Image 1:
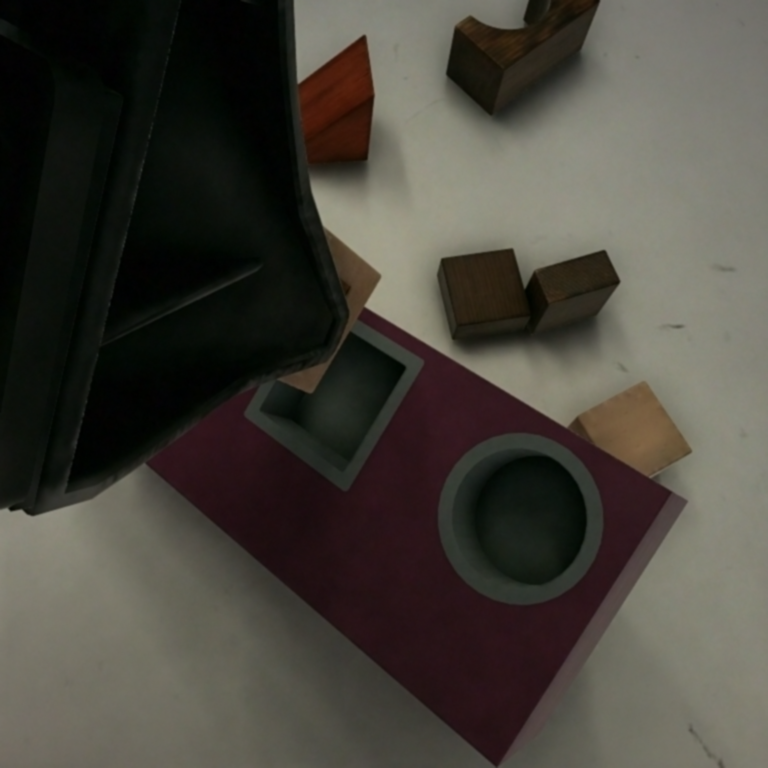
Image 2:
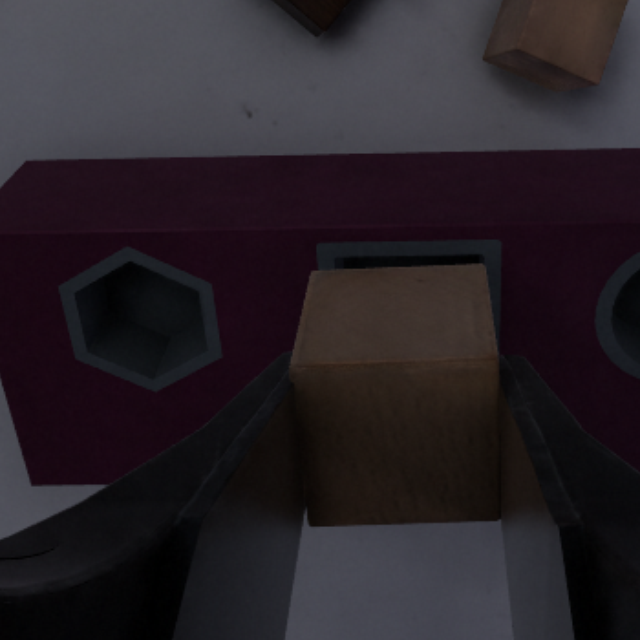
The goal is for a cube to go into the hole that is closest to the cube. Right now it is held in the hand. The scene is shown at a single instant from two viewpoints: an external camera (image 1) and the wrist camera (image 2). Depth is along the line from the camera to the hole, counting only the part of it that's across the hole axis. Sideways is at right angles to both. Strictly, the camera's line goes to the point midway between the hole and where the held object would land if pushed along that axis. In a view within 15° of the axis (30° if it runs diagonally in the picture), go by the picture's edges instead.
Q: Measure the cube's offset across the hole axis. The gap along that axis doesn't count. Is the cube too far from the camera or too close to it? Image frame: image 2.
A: Too close to the camera, by 15.3 mm.
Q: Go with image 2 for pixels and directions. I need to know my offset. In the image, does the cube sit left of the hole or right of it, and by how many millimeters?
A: Left of it, 1.6 mm
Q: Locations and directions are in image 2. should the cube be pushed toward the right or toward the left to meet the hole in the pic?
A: toward the right
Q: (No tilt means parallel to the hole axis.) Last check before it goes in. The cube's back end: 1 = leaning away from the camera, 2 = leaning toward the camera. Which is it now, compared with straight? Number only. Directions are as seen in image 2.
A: 2
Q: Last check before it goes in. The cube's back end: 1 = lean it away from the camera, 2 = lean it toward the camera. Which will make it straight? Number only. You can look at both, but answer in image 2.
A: 1
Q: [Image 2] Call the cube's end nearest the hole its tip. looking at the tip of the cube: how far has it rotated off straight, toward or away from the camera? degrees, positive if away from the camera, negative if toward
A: +3°
